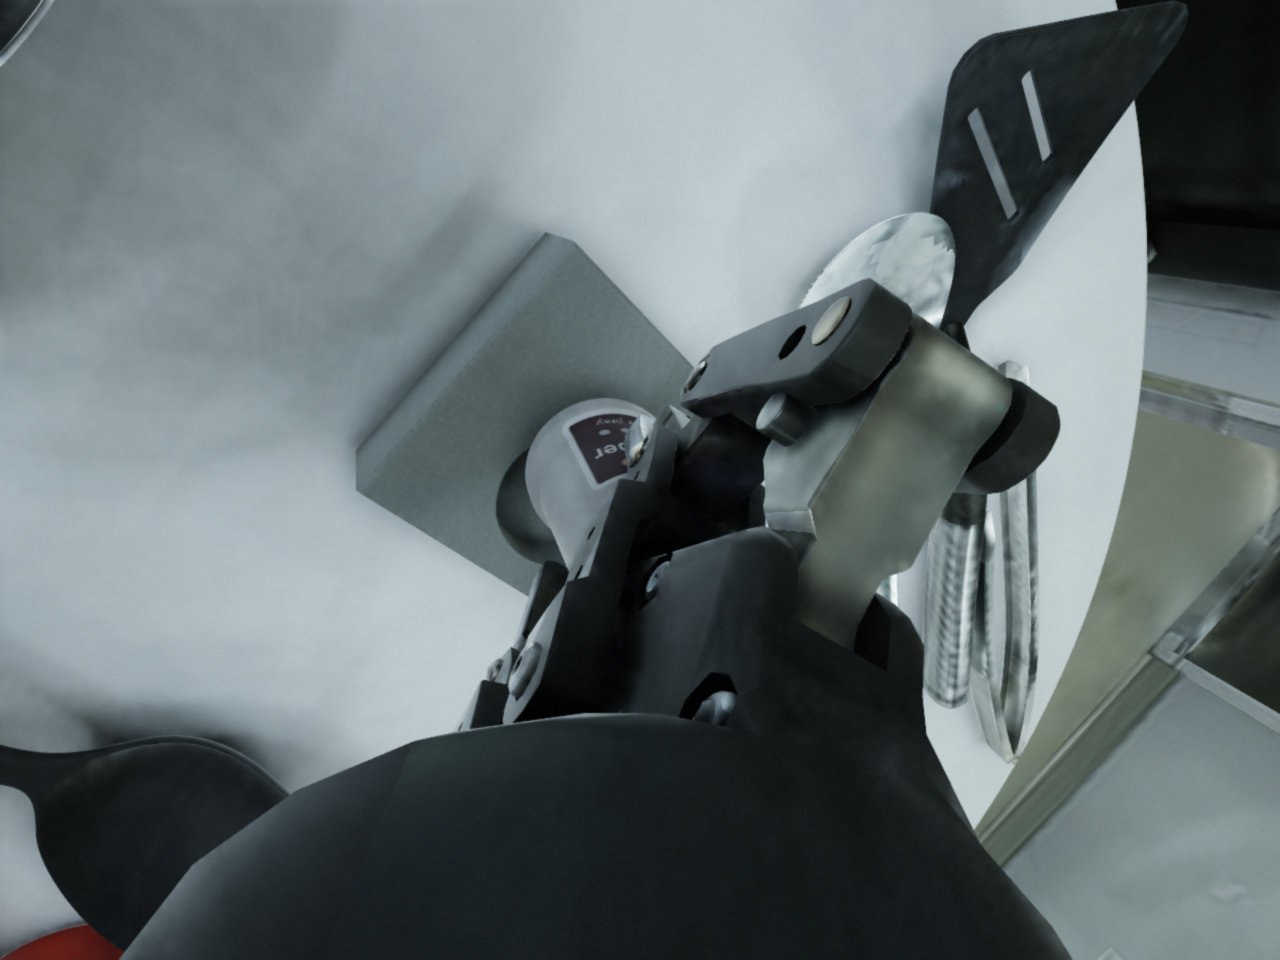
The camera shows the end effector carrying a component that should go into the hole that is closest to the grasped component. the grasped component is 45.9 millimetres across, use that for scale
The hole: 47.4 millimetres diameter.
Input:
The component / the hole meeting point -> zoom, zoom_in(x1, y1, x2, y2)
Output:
zoom_in(340, 240, 740, 640)
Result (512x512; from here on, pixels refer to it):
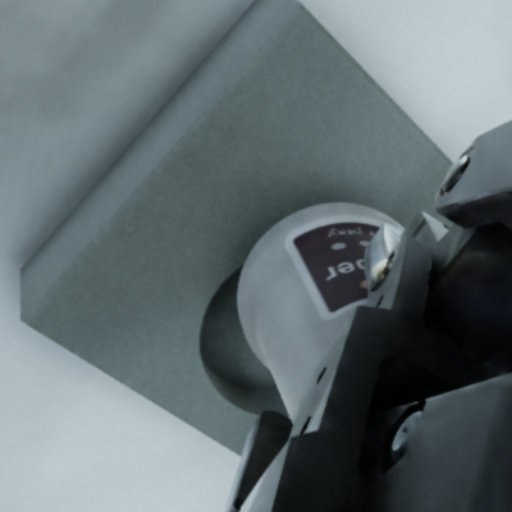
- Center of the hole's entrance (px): (293, 335)
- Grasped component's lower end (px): (332, 291)
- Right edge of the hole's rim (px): (381, 320)
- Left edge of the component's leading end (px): (235, 302)
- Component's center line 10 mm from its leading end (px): (342, 310)
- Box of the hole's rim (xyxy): [199, 246, 380, 417]
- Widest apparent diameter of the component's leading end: 191 px
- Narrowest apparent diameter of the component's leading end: 169 px
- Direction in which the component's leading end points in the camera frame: [-0.26, -0.44, 0.86]
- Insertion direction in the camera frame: [-0.36, -0.39, 0.85]
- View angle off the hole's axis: 30°
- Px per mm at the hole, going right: 3.9
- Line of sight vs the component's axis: 29°
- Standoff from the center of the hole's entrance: 9.6 mm
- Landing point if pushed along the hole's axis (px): (320, 277)
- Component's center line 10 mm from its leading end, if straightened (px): (346, 308)
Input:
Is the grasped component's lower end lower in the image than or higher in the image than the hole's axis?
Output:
Higher
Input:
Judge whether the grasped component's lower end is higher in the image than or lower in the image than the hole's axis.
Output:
Higher
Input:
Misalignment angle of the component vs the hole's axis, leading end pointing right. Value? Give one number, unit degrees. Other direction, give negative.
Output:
6
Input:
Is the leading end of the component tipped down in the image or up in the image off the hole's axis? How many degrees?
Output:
Up, 3°
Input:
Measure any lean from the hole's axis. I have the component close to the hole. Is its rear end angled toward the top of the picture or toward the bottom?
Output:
Bottom
